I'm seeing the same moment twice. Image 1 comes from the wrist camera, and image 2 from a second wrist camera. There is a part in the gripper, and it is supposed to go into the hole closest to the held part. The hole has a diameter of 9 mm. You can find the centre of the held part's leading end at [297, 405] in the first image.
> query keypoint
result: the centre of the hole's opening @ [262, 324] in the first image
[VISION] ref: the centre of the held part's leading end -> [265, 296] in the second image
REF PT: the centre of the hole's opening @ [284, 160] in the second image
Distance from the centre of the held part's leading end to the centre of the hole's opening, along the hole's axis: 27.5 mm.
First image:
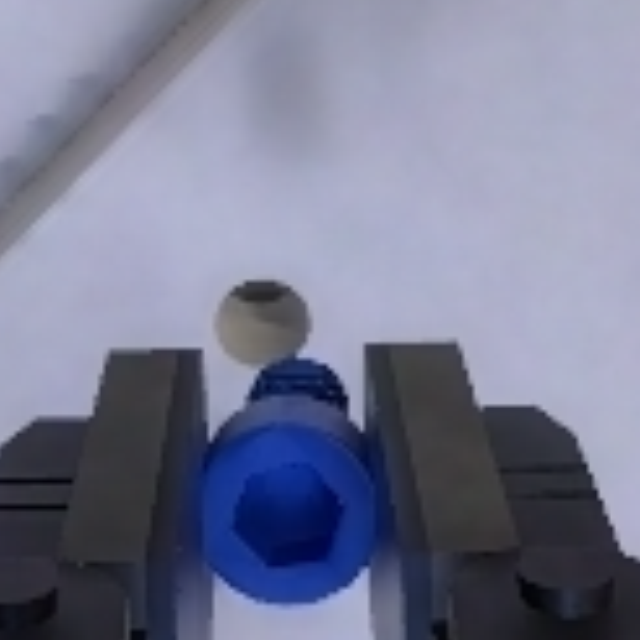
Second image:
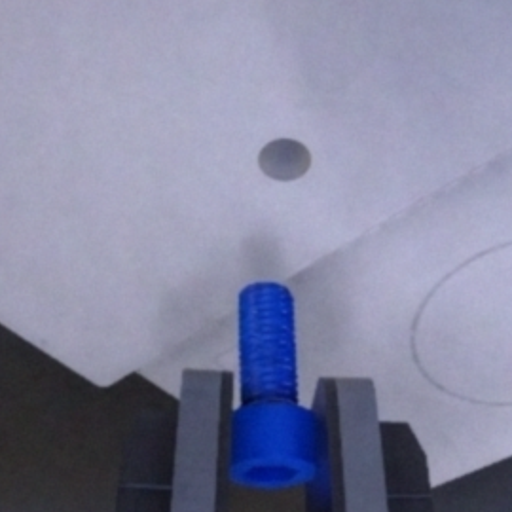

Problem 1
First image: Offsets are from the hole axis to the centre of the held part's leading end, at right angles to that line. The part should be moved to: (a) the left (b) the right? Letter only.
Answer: a
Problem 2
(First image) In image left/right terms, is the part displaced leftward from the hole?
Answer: No
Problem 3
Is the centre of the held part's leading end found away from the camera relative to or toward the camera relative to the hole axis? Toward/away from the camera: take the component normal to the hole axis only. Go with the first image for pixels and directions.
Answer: Toward
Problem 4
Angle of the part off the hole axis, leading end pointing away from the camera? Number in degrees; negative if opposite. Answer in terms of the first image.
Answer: +13
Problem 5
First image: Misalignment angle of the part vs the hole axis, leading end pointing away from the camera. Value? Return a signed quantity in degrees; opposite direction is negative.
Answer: +13
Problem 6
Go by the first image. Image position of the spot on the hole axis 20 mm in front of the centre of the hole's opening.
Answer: [268, 427]
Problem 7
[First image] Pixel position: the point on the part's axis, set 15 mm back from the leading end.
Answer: [291, 460]
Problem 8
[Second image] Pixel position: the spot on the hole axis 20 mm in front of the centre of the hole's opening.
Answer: [285, 235]
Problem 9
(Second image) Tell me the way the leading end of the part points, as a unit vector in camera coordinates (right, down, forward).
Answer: [-0.04, -0.89, 0.45]
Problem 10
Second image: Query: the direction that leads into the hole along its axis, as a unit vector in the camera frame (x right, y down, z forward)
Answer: [0.00, -0.77, 0.64]
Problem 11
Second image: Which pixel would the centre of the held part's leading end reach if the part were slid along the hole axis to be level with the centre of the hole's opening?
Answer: [268, 187]
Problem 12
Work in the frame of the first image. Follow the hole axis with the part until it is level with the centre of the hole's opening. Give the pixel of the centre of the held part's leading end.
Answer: [286, 265]
